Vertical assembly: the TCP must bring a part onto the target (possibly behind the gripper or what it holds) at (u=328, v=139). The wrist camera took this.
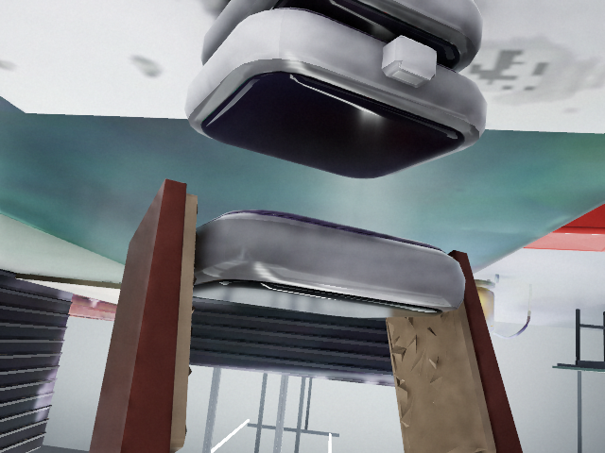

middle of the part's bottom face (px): (313, 233)
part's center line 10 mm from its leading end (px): (308, 284)
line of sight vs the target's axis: 68.7°
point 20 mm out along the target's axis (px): (318, 241)
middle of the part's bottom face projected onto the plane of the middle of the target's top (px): (321, 150)
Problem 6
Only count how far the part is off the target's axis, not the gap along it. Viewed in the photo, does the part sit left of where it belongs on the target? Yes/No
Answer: Yes
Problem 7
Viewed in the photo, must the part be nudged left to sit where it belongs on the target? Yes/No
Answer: No
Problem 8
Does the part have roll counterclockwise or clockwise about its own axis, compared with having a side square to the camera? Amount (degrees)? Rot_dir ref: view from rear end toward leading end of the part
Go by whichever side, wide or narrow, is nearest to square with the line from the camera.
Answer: clockwise, 27.7°
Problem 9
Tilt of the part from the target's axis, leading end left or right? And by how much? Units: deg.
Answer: left, 0.3°
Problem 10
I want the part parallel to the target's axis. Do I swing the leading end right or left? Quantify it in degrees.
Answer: right, 0.3°
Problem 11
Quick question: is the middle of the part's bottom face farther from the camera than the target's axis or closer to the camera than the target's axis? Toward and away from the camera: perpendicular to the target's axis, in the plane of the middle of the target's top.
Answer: farther
